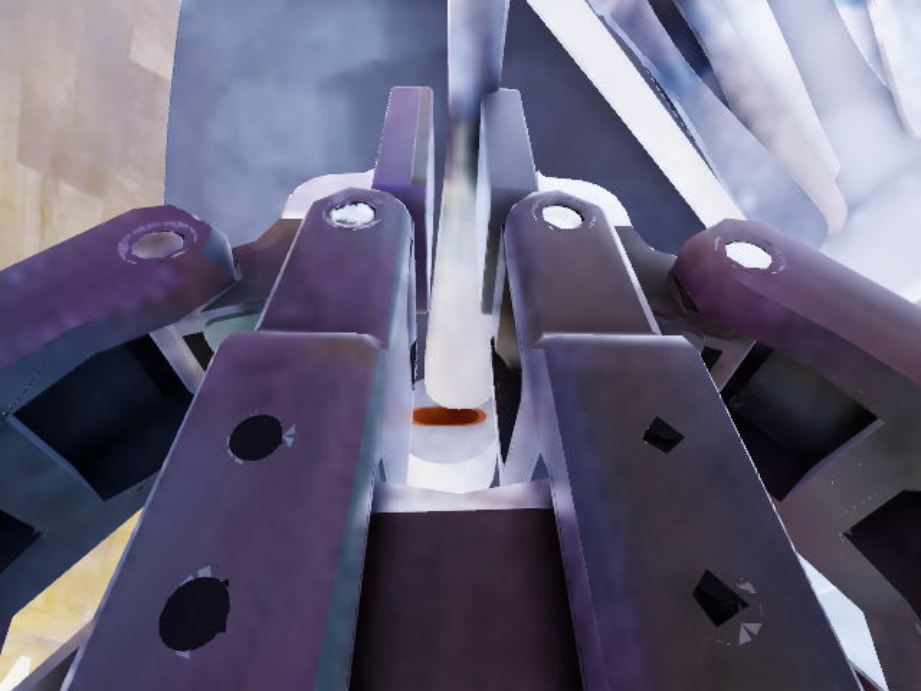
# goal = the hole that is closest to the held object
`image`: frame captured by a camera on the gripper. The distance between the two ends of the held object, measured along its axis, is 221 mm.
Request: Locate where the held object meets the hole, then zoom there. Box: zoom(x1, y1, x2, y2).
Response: zoom(320, 210, 610, 500)
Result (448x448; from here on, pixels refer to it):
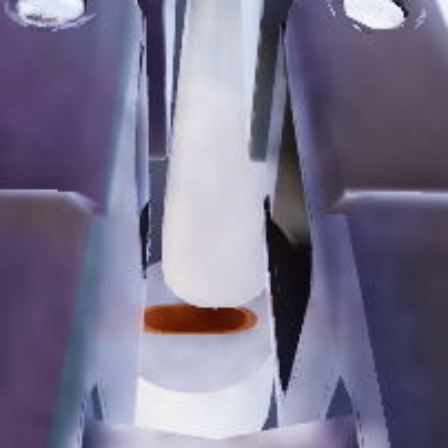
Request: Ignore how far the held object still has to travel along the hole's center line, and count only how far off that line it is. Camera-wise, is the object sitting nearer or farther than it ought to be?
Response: nearer
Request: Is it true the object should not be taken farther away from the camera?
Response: No
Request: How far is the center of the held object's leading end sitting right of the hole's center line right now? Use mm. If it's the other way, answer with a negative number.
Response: 4.4
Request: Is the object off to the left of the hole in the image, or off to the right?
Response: It's off to the right.
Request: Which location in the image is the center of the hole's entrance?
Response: (195, 318)
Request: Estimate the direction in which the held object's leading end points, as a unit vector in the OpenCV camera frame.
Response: [-0.03, 0.70, 0.71]
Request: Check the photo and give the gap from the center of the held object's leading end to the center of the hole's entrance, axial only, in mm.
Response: 11.6 mm
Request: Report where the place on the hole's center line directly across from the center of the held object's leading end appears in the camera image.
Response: (195, 284)
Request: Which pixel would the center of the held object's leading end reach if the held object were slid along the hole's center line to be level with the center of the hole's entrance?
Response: (215, 338)
